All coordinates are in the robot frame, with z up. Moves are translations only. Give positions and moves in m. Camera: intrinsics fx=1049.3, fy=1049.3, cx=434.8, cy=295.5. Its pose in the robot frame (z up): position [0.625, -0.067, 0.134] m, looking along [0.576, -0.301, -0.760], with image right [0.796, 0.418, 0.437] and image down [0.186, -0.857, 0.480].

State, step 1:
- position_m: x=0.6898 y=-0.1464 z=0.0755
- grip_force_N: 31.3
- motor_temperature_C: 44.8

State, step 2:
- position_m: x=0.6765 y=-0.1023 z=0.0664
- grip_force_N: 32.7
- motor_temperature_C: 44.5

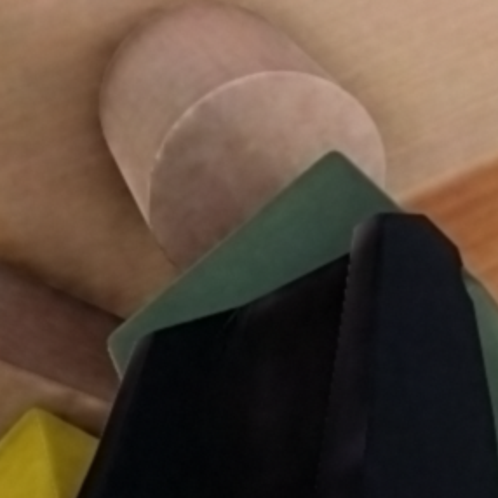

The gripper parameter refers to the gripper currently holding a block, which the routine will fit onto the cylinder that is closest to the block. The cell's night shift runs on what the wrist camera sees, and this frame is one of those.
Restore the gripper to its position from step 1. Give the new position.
x=0.6898 y=-0.1464 z=0.0755

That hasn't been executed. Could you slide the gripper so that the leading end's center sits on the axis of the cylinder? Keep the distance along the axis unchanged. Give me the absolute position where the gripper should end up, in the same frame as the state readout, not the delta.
x=0.6788 y=-0.0965 z=0.0664

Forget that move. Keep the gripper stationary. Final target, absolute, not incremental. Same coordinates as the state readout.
x=0.6765 y=-0.1023 z=0.0664
